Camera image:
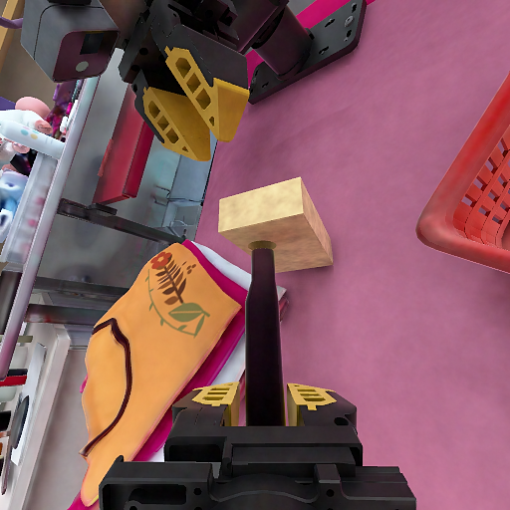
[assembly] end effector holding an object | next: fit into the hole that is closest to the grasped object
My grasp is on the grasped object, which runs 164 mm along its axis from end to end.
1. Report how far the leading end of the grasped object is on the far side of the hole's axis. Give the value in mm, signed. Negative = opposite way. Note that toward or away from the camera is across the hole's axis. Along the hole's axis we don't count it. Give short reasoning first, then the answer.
Leading end at (262, 251), hole at (262, 246)
Gap along the axis ≈ 11.4 mm
Pushed straight in, it lands at (262, 237)
Its miss has a component of 8.4 px to the near side
Scale that way ≈ 0.5 px/mm
Offset = 8.4 / 0.5 = 16.8 mm
Answer: -16.8

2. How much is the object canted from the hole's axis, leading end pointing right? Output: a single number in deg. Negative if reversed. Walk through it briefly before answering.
Leading end at (262, 251)
50 mm back along its center line: (262, 318)
If it were straight, that would be at (264, 318)
The difference has a component of 1.4 px left
At about 1.44 px/mm, that's 1.4 / 1.44 = 1.0 mm
Its tail end leans asin(1.0 / 50) = 1° that way, so its leading end points right
Answer: +1
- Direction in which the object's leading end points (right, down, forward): [0.01, -0.94, 0.35]
